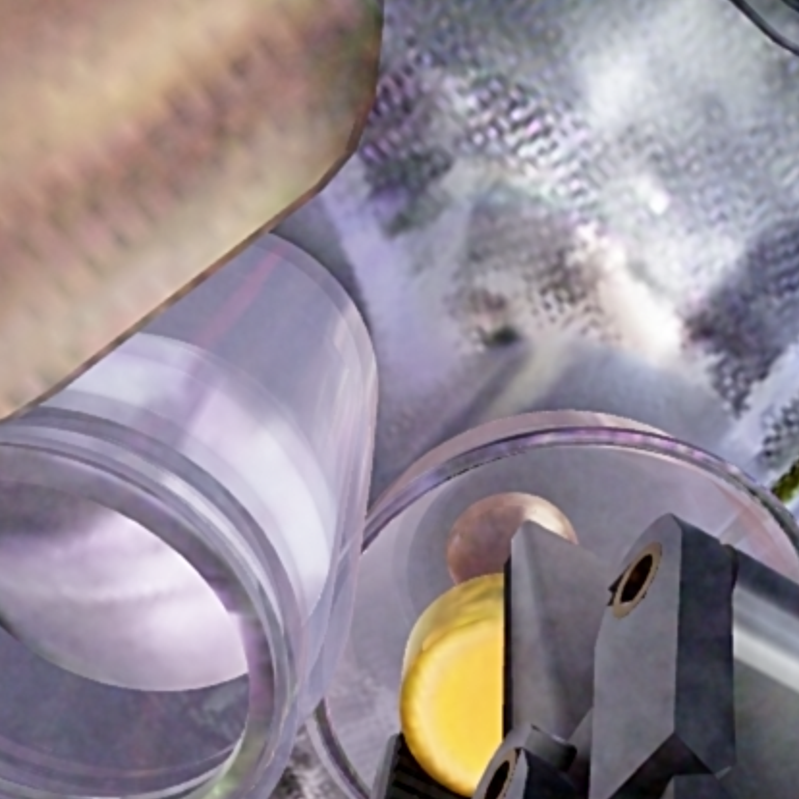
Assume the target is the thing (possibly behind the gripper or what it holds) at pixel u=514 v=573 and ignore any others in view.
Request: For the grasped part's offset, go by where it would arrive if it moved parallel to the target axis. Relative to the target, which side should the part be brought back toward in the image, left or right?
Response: Right

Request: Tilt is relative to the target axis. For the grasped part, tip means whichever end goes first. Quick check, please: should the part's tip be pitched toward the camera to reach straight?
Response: Yes

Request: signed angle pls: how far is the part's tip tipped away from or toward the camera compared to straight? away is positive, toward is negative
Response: +3.3°

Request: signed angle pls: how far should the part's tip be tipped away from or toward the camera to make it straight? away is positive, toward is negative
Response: -3.3°
